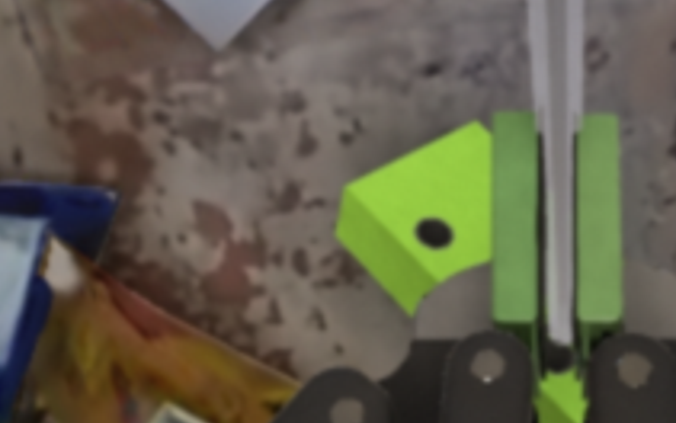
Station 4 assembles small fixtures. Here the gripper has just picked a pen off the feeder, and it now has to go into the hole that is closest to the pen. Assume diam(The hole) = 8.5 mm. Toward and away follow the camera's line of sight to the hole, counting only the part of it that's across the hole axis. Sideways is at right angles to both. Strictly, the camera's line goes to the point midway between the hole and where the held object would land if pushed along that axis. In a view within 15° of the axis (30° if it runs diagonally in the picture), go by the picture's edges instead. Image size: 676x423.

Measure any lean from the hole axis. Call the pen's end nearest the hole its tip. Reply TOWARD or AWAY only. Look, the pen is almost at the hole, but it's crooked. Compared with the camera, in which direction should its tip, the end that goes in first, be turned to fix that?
TOWARD
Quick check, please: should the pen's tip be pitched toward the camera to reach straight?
Yes
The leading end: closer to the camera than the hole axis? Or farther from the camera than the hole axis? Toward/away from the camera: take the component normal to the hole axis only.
farther
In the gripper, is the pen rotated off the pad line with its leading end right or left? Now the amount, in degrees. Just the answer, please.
right, 1°
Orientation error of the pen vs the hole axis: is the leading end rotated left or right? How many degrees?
right, 12°
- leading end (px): (564, 332)
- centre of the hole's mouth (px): (554, 355)
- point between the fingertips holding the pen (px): (560, 148)
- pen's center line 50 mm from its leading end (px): (561, 226)
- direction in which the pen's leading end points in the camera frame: [0.11, 0.40, 0.91]
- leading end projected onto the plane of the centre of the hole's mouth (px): (562, 335)
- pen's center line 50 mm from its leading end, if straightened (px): (650, 194)
